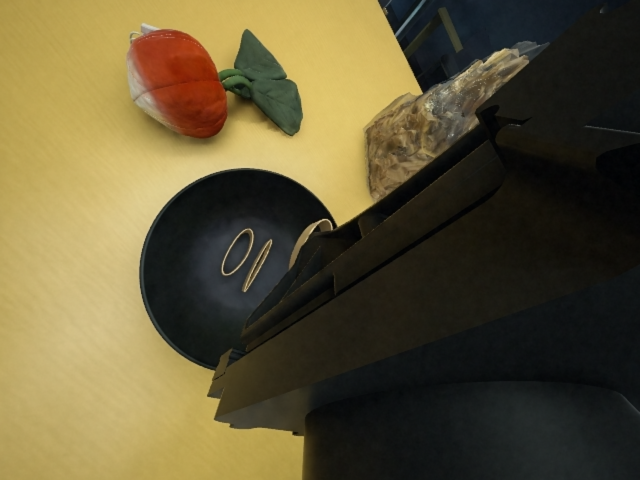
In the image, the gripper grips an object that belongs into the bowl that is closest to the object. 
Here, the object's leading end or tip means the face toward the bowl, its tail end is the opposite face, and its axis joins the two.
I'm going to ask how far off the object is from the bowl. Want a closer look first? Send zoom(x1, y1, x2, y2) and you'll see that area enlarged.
zoom(60, 70, 420, 430)
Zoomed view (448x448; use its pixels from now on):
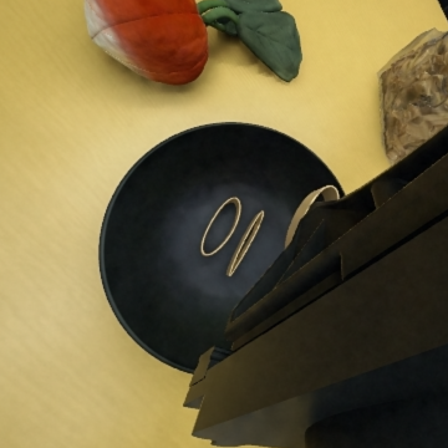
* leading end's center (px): [306, 225]
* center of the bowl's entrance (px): [263, 238]
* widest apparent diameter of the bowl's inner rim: 253 px
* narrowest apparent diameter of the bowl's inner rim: 245 px
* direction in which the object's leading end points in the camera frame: [-0.55, 0.15, 0.82]
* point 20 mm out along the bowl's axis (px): [273, 235]
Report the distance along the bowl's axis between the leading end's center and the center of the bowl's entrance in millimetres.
Unclear from this far: probably 25 to 43 mm. A closer look would help.
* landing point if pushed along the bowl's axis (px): [287, 230]
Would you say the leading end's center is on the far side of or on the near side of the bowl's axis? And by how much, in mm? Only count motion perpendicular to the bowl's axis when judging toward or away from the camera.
far side, 19.4 mm
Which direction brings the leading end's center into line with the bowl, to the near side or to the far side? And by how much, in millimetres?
near side, 19.4 mm
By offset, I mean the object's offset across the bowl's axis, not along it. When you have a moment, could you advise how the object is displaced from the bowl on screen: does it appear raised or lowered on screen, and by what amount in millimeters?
Raised, 1.4 mm
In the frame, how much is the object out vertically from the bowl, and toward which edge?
1.4 mm, toward the top edge
